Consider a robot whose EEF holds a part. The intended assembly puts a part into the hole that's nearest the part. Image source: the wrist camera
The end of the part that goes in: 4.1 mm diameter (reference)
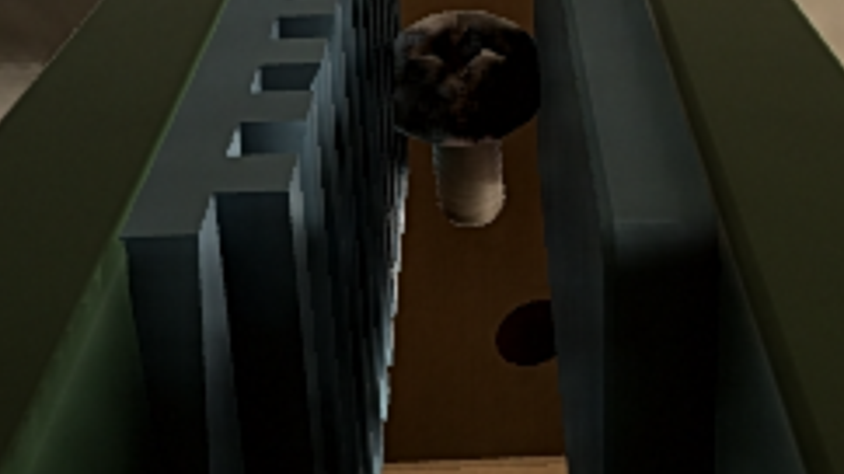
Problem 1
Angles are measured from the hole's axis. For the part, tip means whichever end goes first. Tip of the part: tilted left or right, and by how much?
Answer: Left by 13°
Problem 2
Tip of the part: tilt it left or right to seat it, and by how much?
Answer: Right by 13°
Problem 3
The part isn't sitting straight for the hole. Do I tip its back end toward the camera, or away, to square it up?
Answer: Away
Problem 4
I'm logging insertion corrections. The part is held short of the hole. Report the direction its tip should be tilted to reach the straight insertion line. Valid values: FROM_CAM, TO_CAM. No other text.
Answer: TO_CAM
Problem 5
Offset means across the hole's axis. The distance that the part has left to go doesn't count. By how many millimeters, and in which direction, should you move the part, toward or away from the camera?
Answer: 2.4 mm away from the camera
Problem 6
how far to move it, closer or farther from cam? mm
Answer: farther, 2.4 mm
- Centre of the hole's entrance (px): (533, 332)
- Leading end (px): (471, 204)
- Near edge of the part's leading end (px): (480, 228)
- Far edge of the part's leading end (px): (462, 180)
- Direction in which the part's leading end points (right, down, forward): [0.05, 0.80, 0.60]
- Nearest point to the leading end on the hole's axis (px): (467, 179)
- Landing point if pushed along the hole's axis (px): (539, 358)
